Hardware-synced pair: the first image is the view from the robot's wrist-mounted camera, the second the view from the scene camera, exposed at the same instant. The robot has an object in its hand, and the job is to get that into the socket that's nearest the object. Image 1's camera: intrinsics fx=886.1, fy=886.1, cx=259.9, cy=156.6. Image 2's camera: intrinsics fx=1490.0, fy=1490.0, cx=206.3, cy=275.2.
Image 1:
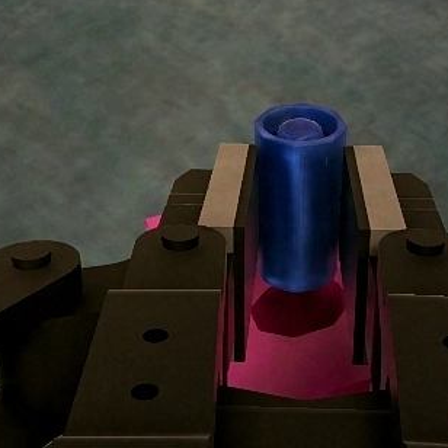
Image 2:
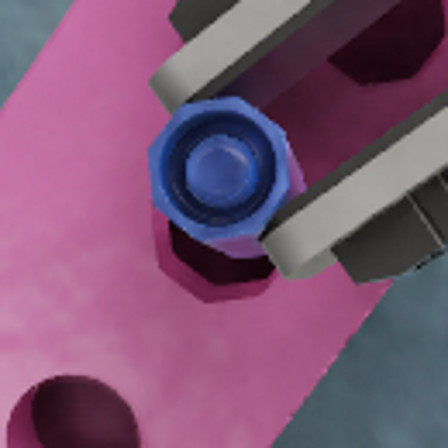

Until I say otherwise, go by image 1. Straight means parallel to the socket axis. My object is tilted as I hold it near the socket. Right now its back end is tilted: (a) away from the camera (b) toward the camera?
b

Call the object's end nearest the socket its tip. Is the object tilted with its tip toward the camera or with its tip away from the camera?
It's tilted 5° with its tip away from the camera.

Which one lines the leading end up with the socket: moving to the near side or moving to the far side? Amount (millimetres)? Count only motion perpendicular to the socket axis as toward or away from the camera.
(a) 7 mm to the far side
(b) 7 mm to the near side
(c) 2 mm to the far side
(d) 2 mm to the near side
a

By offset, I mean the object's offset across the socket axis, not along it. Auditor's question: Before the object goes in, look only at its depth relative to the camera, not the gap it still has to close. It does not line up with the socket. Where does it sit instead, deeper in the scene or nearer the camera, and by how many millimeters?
Nearer the camera, 7 mm

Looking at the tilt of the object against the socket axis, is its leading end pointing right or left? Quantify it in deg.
Left, 10°

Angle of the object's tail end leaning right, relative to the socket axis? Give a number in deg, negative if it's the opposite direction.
10
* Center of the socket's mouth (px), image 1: [299, 305]
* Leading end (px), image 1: [297, 268]
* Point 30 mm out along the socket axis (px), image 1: [273, 175]
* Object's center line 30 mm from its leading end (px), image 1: [300, 128]
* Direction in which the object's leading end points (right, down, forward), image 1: [0.00, 0.87, 0.48]
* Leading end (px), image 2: [249, 200]
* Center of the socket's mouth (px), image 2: [222, 231]
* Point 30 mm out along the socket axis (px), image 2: [204, 255]
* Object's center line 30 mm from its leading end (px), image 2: [218, 169]
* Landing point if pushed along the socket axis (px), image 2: [254, 193]
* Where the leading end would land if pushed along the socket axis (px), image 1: [308, 324]
